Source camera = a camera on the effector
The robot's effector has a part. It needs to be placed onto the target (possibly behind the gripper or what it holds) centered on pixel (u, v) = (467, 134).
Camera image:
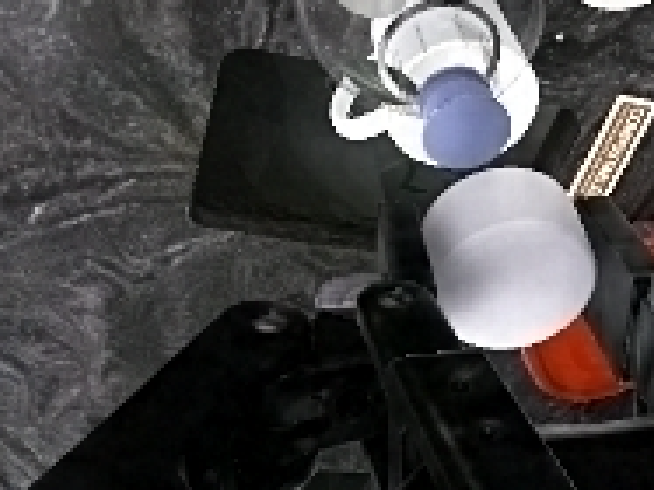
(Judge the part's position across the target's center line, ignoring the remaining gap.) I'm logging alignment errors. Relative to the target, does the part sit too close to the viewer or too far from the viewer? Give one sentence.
It sits too far from the viewer.
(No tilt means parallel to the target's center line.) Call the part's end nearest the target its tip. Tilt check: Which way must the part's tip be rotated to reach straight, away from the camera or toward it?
The tip must be rotated 7° toward the camera.
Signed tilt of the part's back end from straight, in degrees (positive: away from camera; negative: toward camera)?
-7°
